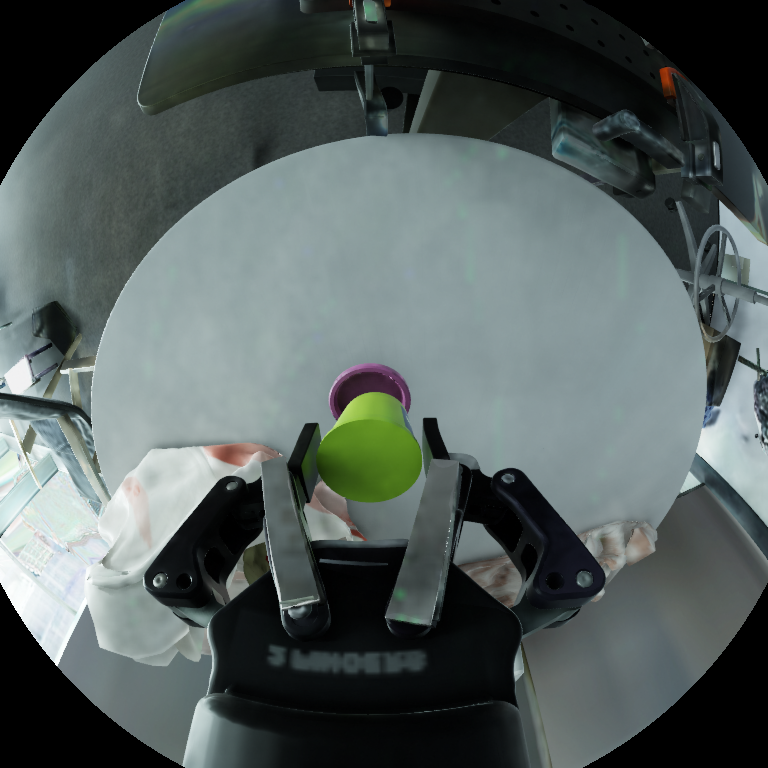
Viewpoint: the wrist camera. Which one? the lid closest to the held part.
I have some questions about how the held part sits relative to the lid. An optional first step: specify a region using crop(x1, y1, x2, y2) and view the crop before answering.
crop(310, 350, 480, 520)
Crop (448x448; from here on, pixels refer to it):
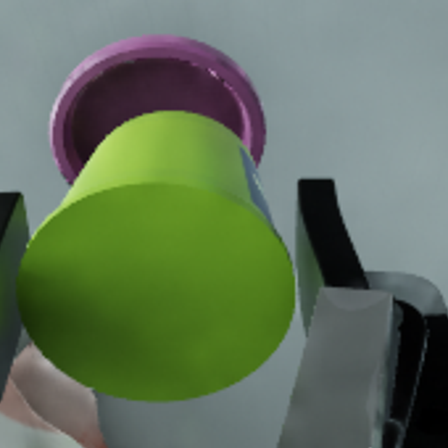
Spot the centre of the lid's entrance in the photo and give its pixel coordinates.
(156, 139)
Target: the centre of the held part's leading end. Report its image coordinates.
(172, 184)
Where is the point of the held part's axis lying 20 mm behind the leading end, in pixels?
(169, 226)
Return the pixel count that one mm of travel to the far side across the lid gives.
3.8
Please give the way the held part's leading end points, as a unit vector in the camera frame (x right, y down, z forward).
[0.00, -0.31, 0.95]
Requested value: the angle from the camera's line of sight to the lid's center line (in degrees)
27.9
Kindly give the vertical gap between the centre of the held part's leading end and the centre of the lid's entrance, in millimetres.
13.1
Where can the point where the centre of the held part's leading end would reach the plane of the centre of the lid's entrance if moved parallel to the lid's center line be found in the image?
(172, 155)
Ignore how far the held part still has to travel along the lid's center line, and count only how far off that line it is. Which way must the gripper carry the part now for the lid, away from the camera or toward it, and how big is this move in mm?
Toward the camera, 4.2 mm.
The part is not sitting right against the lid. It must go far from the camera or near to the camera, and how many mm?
Near to the camera, by 4.2 mm.
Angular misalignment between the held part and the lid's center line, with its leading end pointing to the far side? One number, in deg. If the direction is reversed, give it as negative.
6.2
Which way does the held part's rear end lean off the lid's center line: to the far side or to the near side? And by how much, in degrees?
6.2 deg to the near side
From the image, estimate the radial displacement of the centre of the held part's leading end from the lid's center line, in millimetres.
5.7
